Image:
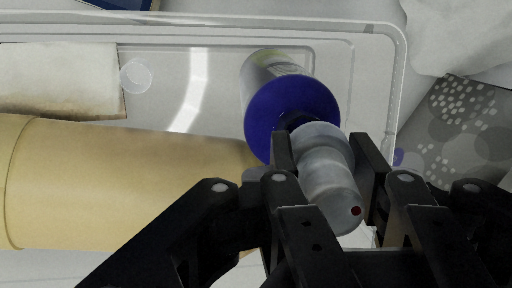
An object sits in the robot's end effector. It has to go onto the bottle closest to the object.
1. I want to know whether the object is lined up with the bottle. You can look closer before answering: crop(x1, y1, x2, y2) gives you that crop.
crop(250, 90, 400, 240)
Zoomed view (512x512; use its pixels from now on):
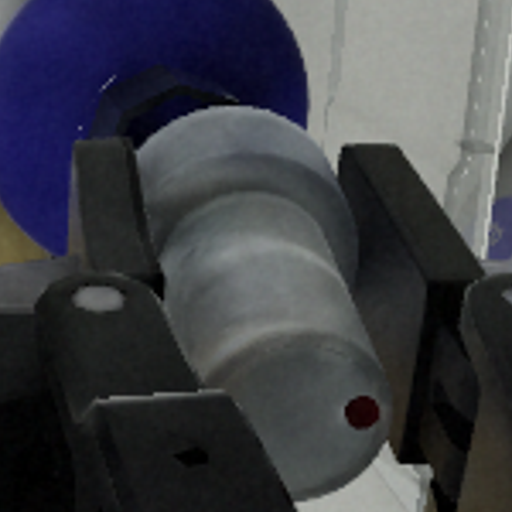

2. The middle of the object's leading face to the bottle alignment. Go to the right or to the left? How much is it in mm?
0.3 mm left

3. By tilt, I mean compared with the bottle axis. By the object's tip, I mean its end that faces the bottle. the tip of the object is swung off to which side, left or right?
right

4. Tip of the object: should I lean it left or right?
Left.

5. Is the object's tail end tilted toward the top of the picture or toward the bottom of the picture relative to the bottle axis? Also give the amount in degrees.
5° down

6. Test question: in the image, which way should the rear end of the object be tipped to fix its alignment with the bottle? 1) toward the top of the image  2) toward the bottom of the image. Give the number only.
1
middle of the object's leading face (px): (224, 210)
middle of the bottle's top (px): (182, 164)
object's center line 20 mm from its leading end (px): (255, 284)
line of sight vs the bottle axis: 23°
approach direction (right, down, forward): [-0.15, -0.31, 0.94]
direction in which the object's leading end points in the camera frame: [-0.04, -0.39, 0.92]
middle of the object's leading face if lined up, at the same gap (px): (222, 210)
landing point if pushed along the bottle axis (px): (184, 164)
